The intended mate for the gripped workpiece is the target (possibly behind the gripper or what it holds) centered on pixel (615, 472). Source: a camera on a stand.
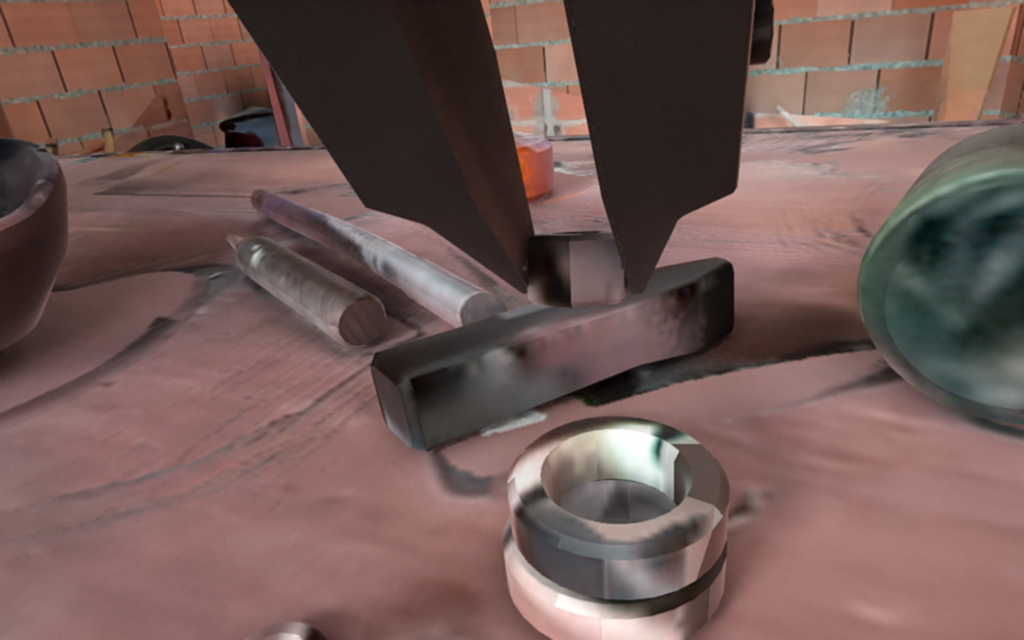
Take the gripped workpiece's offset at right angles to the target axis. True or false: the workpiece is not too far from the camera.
True
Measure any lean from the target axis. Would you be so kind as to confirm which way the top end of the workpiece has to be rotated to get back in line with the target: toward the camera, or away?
Toward
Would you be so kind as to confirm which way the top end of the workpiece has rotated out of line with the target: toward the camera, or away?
Away
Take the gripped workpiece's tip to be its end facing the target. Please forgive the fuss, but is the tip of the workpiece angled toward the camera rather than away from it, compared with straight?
Yes
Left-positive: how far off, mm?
4.5 mm
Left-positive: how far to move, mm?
-4.5 mm
